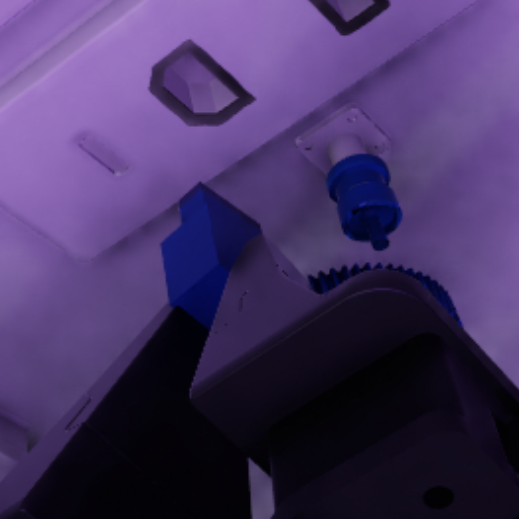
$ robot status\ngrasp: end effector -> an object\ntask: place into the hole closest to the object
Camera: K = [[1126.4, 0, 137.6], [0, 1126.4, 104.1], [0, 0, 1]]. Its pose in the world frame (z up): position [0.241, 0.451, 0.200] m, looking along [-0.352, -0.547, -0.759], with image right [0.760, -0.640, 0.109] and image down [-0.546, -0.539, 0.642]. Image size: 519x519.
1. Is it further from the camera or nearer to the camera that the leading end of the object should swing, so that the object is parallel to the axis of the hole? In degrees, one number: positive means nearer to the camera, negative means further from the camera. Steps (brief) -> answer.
If it were straight, the object would be seen about 47° from end-on
It's seen about 40° from end-on
Its rear end leans 47 - 40 = 7° nearer to the camera, so its leading end points further from the camera
So: 7

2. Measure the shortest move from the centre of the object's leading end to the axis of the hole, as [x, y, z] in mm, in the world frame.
[2.5, 0.5, 0.0]

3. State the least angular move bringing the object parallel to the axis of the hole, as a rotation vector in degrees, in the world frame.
[6, -3, 0]

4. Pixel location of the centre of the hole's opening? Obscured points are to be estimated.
(196,89)

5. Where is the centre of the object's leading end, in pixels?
(216,215)

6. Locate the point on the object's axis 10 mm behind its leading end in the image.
(223,250)

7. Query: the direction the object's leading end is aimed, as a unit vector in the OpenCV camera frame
[-0.08, -0.56, 0.83]

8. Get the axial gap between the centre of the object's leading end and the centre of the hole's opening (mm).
36.0

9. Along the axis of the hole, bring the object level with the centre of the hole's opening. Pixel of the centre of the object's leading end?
(189,96)

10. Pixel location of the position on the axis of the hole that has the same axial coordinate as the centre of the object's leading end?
(224,207)

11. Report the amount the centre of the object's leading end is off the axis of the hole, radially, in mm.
2.5
